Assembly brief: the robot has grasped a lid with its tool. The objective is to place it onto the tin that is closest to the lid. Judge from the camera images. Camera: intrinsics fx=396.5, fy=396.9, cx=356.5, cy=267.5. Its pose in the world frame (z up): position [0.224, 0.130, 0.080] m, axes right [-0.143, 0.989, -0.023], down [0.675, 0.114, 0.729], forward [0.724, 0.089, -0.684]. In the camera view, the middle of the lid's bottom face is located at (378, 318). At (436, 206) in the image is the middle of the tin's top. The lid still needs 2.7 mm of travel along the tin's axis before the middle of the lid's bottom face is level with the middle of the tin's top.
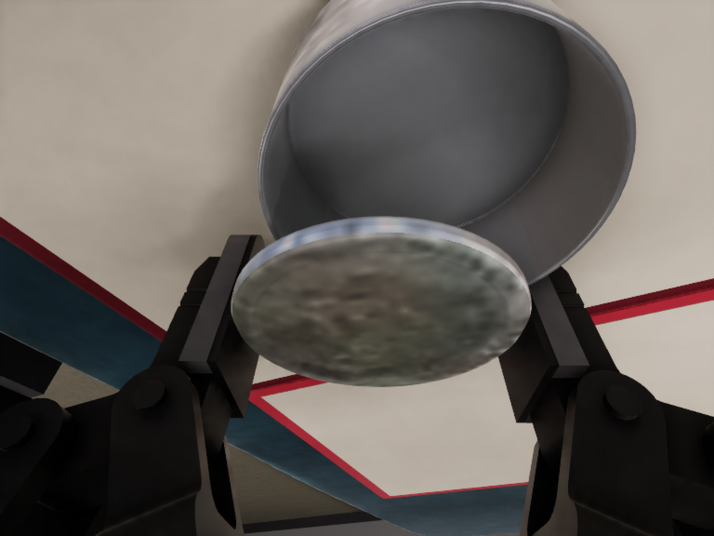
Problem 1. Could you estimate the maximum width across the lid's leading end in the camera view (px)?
295 px

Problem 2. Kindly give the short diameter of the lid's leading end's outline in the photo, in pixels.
159 px

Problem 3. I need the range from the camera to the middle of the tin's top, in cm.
6.6 cm

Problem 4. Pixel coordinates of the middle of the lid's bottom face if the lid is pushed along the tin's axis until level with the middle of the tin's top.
(378, 307)

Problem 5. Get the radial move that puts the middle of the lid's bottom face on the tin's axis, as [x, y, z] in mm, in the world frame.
[-27.8, 4.3, 0.0]

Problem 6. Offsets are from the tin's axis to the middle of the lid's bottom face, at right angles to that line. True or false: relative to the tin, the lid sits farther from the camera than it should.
True

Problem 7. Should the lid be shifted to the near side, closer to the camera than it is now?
Yes

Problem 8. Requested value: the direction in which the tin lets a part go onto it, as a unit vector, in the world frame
[0.00, 0.00, -1.00]

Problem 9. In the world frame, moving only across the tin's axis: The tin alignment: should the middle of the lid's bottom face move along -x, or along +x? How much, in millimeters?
-x, 28 mm

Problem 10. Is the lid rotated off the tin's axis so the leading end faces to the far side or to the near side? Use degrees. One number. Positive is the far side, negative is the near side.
-4.8

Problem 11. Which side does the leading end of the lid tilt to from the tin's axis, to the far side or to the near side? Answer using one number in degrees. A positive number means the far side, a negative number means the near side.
-4.8
